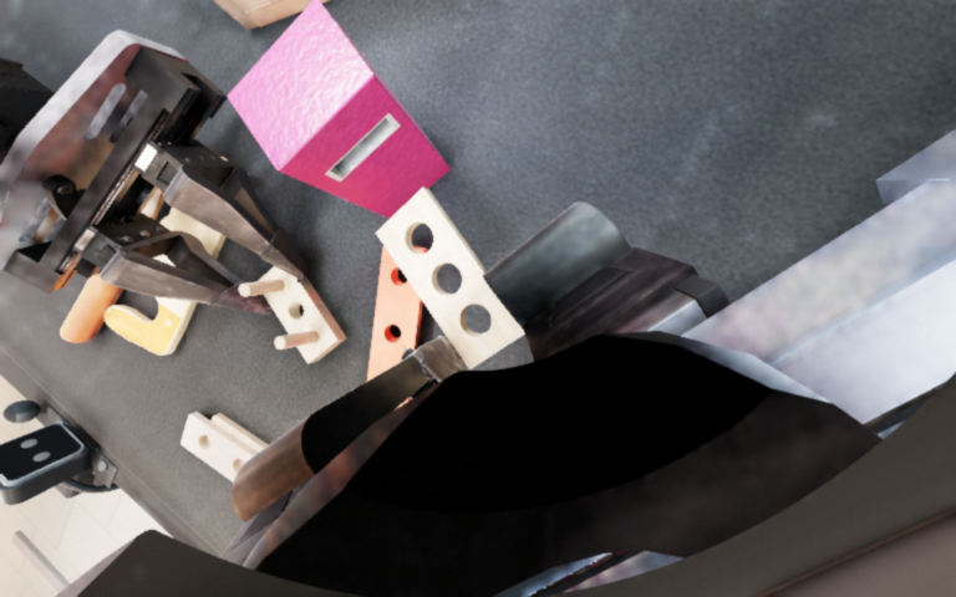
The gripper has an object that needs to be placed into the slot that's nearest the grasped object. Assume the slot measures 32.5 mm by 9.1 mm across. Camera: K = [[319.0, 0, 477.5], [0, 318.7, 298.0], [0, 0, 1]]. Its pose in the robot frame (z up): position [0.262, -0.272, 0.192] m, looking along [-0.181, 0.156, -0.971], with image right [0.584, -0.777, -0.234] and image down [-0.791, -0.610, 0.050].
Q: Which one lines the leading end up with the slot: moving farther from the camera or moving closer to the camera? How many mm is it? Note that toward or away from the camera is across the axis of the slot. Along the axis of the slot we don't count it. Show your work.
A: Leading end at (401, 211), slot at (363, 149)
Gap along the axis ≈ 33.9 mm
Pushed straight in, it lands at (356, 147)
Its miss has a component of 5.1 px closer to the camera
Scale that way ≈ 1.63 px/mm
Offset = 5.1 / 1.63 = 3.1 mm
Final answer: farther, 3.1 mm
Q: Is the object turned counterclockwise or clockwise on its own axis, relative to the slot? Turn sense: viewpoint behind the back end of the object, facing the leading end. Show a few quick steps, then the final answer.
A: Across its leading end, its midline runs from (378, 232) to (426, 187)
Matched to the slot, that would run from (375, 232) to (428, 188)
So it's rolled about 8° counterclockwise
Final answer: counterclockwise
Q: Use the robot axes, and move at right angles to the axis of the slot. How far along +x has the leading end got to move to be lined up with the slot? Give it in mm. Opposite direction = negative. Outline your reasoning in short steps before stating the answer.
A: Move right ≈ 1.7 mm, along [0.93, -0.28, -0.25]
Move farther from the camera ≈ 3.2 mm, along [-0.24, 0.07, -0.97]
x: 1.7 × 0.93 + 3.2 × -0.24 = 0.8 mm
Final answer: 0.8
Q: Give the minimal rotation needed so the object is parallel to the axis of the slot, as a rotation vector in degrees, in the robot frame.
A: [-2, 1, 1]
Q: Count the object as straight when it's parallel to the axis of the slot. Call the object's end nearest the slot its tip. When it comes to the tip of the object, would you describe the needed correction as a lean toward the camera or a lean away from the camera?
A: Away
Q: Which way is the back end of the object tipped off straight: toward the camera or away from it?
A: The back end is tipped away from the camera.
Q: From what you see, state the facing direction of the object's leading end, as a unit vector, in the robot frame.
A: [0.30, 0.95, 0.04]
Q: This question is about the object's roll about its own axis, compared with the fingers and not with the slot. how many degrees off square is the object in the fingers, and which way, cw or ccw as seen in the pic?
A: 8° ccw
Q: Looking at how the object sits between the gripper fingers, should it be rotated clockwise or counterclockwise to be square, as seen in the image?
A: Clockwise
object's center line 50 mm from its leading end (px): (471, 310)
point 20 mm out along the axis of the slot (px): (388, 185)
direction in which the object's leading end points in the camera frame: [-0.57, -0.82, 0.06]
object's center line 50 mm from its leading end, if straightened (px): (471, 310)
